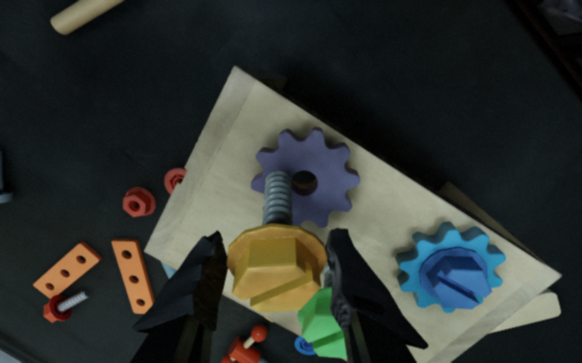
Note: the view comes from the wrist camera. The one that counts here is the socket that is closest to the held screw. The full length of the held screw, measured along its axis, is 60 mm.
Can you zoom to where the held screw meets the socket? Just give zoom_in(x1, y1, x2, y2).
zoom_in(230, 140, 360, 270)
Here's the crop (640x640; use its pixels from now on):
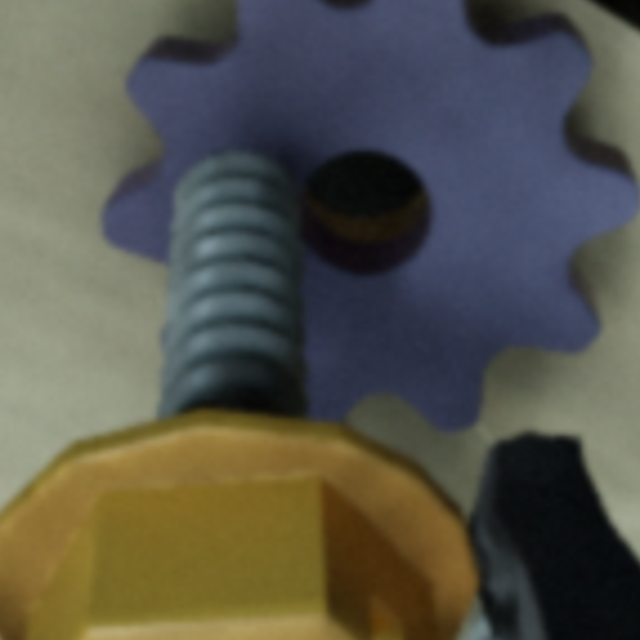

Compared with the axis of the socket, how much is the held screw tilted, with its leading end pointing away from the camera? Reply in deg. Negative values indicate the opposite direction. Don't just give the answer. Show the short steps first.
If it were straight, the held screw would be seen about 22° from end-on
It's seen about 36° from end-on
Its tail end leans 36 - 22 = 14° away from the camera, so its leading end points toward the camera
Answer: -14

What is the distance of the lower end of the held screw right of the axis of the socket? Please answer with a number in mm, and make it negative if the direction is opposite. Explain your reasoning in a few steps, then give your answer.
Leading end at [242, 189], socket at [364, 213]
Gap along the axis ≈ 4.9 mm
Pushed straight in, it lands at [248, 172]
Its miss has a component of 122.5 px left
Scale that way ≈ 10.01 px/mm
Offset = 122.5 / 10.01 = 12.2 mm
Answer: -12.2

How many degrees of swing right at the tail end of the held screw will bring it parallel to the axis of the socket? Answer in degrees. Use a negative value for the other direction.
-10

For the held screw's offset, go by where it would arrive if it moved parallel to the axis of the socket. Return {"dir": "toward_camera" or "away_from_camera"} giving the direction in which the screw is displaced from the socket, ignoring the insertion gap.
{"dir": "toward_camera"}

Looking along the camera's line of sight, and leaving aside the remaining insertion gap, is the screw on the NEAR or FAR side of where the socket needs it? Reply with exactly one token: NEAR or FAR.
NEAR
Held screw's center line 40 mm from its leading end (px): [237, 507]
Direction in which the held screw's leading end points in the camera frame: [-0.03, -0.60, 0.80]
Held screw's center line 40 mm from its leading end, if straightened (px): [165, 387]
